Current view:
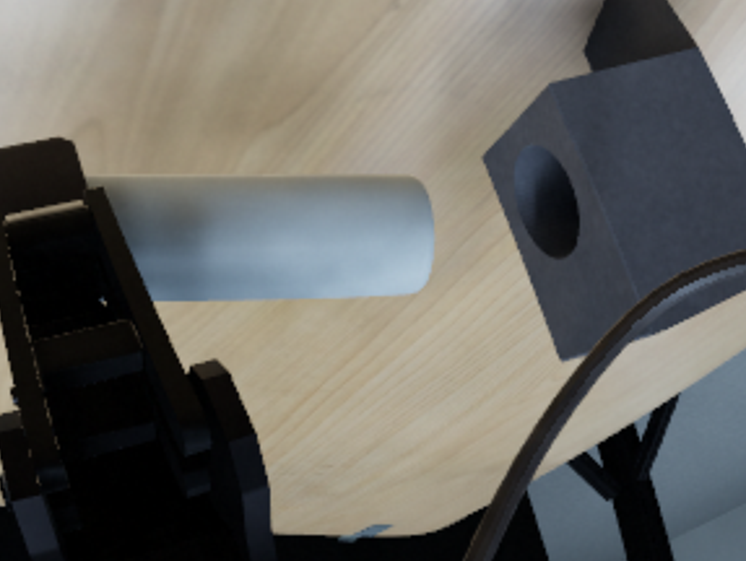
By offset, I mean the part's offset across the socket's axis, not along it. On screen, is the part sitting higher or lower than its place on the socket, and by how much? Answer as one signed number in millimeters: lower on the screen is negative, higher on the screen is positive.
+1.7 mm
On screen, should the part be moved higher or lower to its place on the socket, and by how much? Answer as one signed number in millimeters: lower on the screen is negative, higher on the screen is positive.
-1.7 mm
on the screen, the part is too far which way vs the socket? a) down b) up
b
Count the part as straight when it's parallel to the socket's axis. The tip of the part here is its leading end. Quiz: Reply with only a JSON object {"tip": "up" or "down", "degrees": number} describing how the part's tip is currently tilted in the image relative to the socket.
{"tip": "down", "degrees": 14.1}
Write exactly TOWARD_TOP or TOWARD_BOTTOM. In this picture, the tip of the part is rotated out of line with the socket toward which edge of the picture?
TOWARD_BOTTOM
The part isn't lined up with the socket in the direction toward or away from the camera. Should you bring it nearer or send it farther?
Farther
